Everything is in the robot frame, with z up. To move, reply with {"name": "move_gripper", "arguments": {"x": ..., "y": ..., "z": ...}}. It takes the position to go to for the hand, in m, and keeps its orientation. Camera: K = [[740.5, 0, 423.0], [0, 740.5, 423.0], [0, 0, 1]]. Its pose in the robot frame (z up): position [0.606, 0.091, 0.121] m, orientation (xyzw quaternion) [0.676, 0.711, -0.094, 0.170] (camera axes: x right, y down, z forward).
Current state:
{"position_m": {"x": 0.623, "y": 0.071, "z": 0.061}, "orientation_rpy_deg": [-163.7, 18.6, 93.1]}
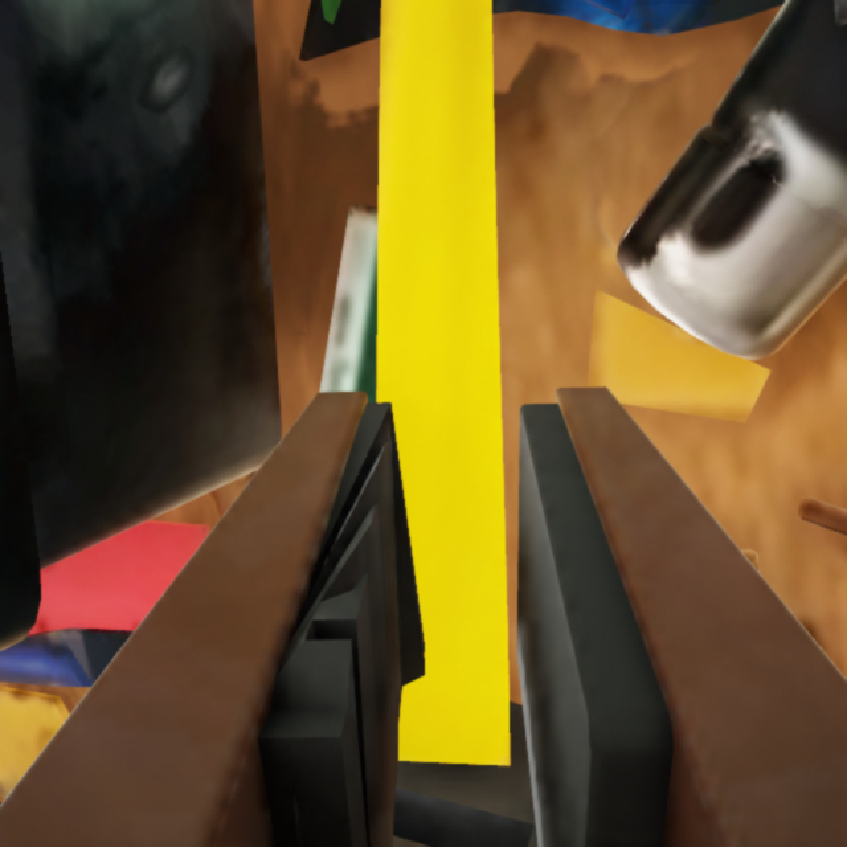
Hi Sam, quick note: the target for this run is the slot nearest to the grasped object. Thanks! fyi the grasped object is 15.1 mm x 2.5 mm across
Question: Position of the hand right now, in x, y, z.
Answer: {"x": 0.623, "y": 0.071, "z": 0.061}
